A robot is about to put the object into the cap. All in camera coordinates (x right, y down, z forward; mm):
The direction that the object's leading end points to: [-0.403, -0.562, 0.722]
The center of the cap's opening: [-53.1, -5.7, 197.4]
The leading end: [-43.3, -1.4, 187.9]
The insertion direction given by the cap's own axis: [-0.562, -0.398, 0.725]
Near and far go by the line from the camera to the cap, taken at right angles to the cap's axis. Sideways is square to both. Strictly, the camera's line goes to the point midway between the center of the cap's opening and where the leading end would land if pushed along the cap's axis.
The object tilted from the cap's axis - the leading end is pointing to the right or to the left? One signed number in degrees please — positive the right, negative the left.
13.0
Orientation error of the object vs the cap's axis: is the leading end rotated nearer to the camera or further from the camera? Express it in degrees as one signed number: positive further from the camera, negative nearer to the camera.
-1.8
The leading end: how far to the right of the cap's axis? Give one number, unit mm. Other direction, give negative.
2.3
